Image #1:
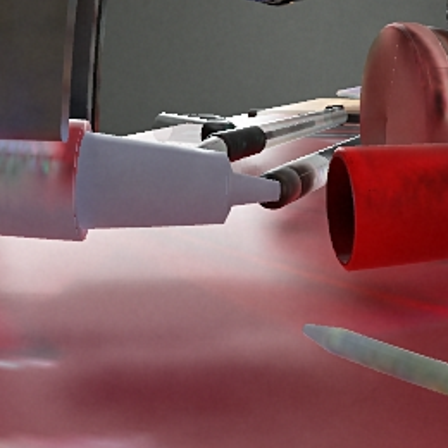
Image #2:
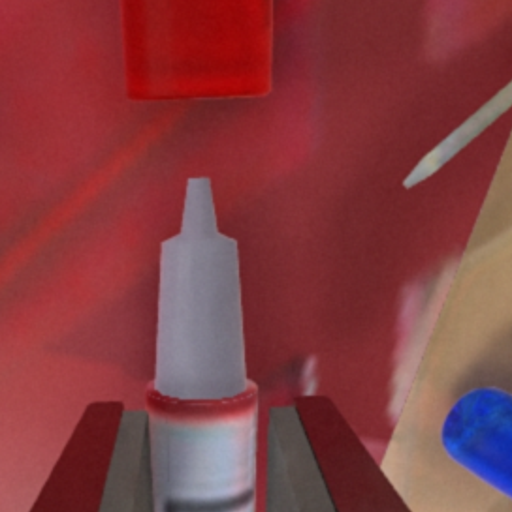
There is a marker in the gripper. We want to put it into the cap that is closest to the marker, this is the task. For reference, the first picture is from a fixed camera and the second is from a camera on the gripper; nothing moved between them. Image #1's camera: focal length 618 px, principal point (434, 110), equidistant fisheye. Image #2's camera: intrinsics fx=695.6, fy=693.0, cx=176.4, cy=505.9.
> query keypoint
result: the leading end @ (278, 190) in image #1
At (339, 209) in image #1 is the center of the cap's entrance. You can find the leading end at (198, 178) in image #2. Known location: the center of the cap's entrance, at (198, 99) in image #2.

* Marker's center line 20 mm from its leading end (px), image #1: (119, 182)
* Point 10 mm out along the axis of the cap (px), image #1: (262, 214)
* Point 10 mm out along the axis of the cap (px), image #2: (199, 196)
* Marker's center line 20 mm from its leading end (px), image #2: (198, 352)
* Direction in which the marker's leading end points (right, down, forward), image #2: [-0.01, -0.90, -0.43]
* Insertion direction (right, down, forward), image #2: [-0.04, -0.86, -0.51]
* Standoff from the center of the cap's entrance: 7.8 mm
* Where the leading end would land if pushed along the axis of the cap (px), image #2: (197, 99)
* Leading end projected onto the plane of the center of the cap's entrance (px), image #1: (338, 187)

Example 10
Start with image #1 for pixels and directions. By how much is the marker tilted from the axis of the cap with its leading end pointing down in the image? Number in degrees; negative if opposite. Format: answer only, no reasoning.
5

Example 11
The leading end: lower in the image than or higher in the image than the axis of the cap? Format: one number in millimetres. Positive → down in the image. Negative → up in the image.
-2.8

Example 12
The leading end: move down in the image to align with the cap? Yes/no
Yes

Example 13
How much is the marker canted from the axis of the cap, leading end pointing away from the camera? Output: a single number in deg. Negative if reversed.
-1

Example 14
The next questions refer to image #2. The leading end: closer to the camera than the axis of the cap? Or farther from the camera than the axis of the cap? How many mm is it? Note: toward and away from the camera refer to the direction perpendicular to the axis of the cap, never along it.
2.8 mm closer
